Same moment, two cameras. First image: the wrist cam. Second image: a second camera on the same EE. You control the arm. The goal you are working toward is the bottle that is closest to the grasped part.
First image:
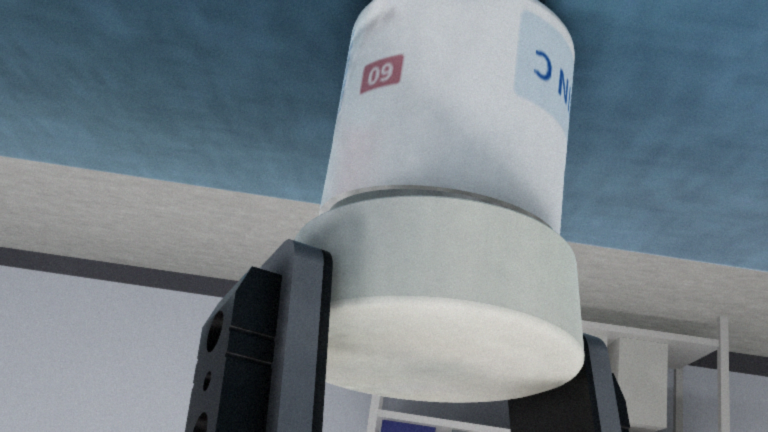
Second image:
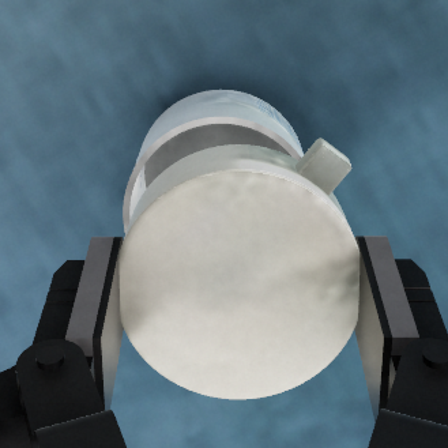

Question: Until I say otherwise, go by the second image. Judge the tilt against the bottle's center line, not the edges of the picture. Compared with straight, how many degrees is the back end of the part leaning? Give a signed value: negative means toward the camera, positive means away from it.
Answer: +8°
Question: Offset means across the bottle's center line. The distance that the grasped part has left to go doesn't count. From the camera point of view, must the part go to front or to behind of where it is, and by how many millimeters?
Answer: To front, 6.4 mm
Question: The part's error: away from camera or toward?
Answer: Away from the camera.
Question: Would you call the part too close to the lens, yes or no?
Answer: No
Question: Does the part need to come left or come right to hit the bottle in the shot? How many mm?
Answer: Left, 3.9 mm
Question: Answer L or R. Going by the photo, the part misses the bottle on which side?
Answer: R
